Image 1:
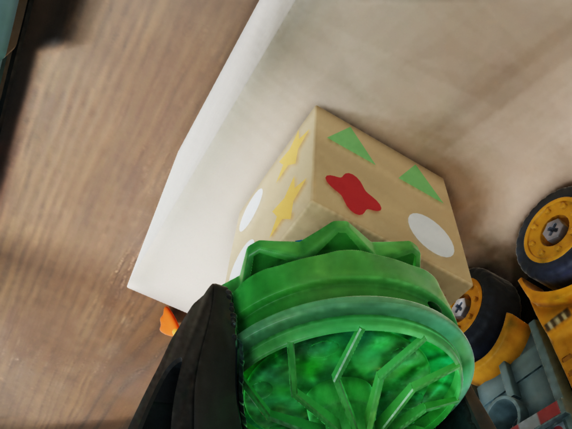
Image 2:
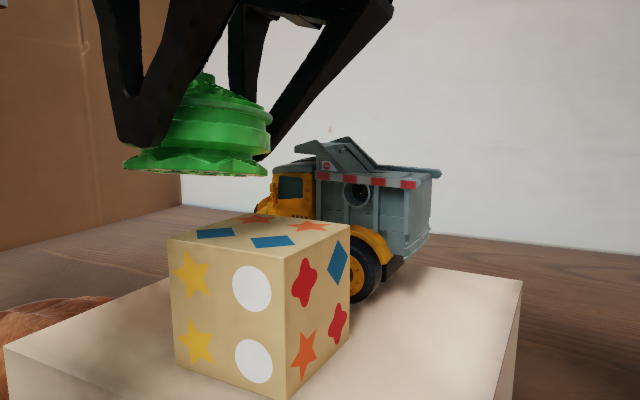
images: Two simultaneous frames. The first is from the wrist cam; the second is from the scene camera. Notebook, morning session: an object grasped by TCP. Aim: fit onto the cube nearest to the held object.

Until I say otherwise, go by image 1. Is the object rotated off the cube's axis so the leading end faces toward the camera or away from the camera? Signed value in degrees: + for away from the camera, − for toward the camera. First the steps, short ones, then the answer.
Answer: If it were straight, the object would be seen about 47° from end-on
It's seen about 50° from end-on
Its rear end leans 50 - 47 = 3° away from the camera, so its leading end points toward the camera
Final answer: -3
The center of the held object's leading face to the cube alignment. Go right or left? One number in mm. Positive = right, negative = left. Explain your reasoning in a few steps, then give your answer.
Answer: Leading end at (320, 307), cube at (340, 305)
Gap along the axis ≈ 21.8 mm
Pushed straight on, it lands at (322, 241)
Its miss has a component of 17.9 px left
Scale that way ≈ 3.95 px/mm
Offset = 17.9 / 3.95 = 4.5 mm
Final answer: 4.5
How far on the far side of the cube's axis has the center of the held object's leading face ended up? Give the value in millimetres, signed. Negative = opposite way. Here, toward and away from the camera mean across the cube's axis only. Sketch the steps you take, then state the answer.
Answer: Image 1: leading end at (320, 307), cube at (340, 305)
Image 2: leading end at (197, 173), cube at (263, 229)
Let g be the gap along the axis, d the offset away from image 1's camera, and s the offset to the right in image 1
s ≈ -4.5 mm
In image 1 it looks 0.4 mm out along the axis: 0.73 g + 0.69 d + 0.01 s = 0.4
In image 2 it looks -22.5 mm across the axis (right is positive): 1.0 d + 0.04 s = -22.5
Solving: g = 21.7 mm, d = -22.3 mm
Final answer: -22.3
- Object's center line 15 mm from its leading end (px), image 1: (332, 366)
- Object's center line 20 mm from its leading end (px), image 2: (199, 116)
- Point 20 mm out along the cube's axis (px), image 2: (262, 176)
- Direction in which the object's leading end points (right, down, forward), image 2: [-0.04, 1.00, 0.01]
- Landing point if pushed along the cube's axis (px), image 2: (200, 233)
